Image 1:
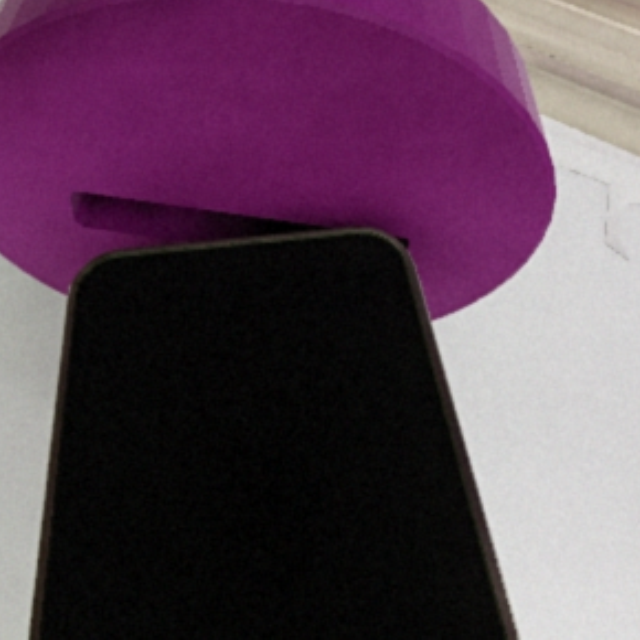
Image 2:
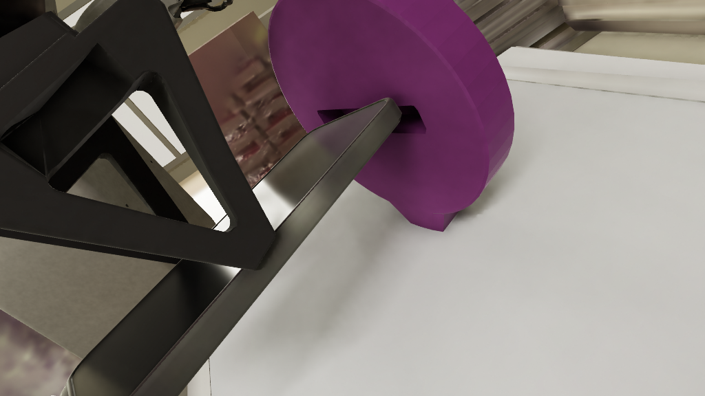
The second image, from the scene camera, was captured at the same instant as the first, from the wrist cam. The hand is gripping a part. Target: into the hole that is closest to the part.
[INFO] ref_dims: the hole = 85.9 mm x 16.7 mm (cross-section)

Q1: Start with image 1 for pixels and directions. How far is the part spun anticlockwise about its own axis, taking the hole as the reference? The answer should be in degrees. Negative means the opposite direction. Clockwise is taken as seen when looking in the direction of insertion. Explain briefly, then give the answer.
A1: Across its leading end, its midline runs from [102, 258] to [375, 231]
Matched to the hole, that would run from [98, 245] to [370, 244]
So it's rolled about 10° anticlockwise
So: 10

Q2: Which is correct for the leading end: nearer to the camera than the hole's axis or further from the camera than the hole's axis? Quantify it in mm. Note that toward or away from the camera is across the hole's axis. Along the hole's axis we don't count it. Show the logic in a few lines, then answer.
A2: Image 1: leading end at [239, 244], hole at [239, 232]
Image 2: leading end at [353, 120], hole at [364, 120]
Let g be the gap along the axis, d the offset away from image 1's camera, and s the offset to the right in image 1
s ≈ 0.2 mm
In image 1 it looks 3.0 mm out along the axis: 0.85 g + 0.52 d = 3.0
In image 2 it looks -4.3 mm across the axis (down is positive): 0.92 d + 0.39 s = -4.3
Solving: g = 6.4 mm, d = -4.8 mm
So: Nearer, 4.8 mm

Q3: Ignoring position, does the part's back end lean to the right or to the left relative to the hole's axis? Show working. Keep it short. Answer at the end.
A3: Leading end at [239, 244]
50 mm back along its center line: [256, 467]
If it were straight, that would be at [213, 467]
The difference has a component of 42.8 px to the right
At about 5.15 px/mm, that's 42.8 / 5.15 = 8.3 mm
Its back end leans asin(8.3 / 50) = 10° that way, so its leading end points to the left
So: Right
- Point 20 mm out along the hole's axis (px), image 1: [231, 304]
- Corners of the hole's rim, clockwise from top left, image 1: [68, 190], [413, 239], [392, 270], [75, 226]
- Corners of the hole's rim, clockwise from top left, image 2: [315, 110], [415, 105], [428, 133], [329, 131]
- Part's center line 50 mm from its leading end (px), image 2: [298, 180]
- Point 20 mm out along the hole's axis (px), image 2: [342, 143]
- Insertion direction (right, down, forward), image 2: [0.63, -0.69, 0.37]
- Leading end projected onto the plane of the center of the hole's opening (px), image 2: [360, 113]
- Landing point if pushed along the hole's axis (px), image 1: [241, 222]
